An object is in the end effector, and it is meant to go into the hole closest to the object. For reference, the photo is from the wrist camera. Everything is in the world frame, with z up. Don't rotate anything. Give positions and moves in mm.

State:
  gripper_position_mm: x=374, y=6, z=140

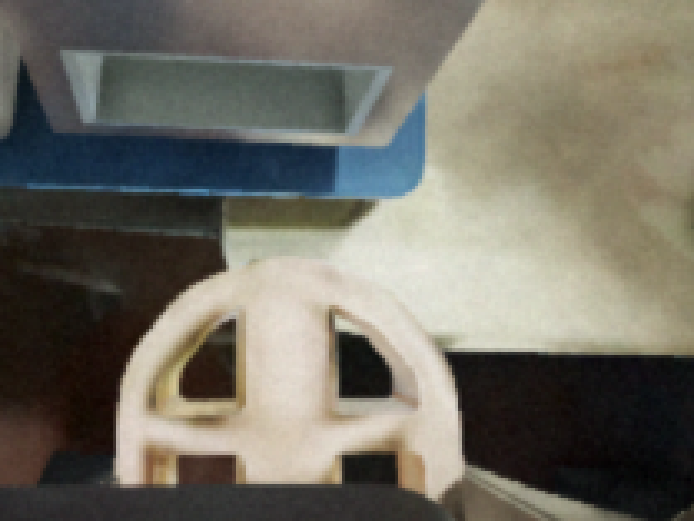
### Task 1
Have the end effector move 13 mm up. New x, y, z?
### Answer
x=374, y=6, z=153
